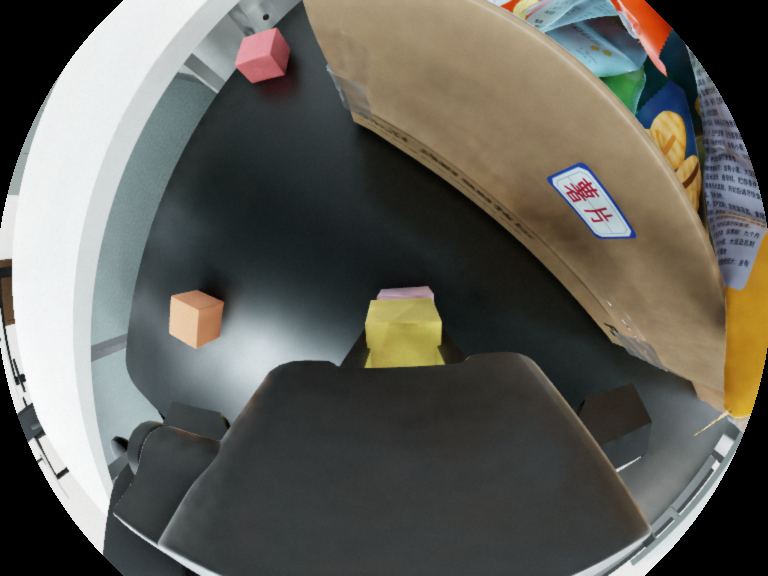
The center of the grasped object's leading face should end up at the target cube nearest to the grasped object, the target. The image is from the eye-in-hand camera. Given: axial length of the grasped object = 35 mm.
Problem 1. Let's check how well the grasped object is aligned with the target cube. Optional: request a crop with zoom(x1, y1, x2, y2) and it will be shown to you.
zoom(330, 250, 440, 360)
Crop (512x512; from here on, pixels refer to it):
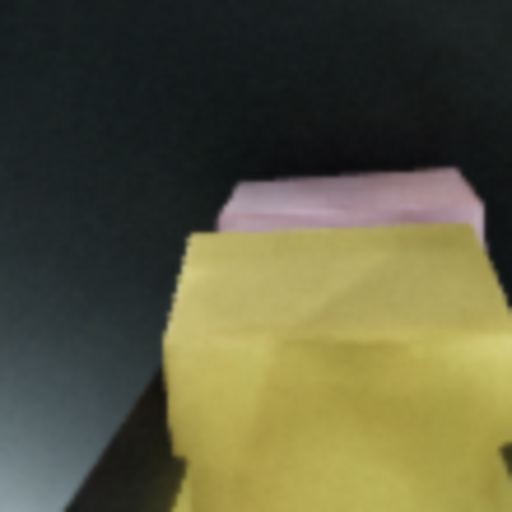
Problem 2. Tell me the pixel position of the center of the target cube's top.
(358, 340)
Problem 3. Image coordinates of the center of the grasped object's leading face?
(336, 354)
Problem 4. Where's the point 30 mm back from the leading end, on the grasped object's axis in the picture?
(343, 469)
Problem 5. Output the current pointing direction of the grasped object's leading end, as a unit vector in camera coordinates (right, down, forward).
[0.04, -0.27, 0.96]
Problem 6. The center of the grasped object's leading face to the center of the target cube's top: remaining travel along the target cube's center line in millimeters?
Can't tell exactly from nearly end-on: roughly 0 to 12 mm. A look from the side would help.
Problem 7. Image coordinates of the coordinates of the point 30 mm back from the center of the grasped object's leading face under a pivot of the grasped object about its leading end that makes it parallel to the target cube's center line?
(337, 431)
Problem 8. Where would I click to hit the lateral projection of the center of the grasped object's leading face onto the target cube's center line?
(359, 350)
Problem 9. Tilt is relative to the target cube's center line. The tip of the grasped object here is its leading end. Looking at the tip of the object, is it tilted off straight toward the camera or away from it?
Toward
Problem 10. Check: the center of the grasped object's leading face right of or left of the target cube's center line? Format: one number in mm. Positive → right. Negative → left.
-3
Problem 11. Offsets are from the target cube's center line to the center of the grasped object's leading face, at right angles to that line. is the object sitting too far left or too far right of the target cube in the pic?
too far left
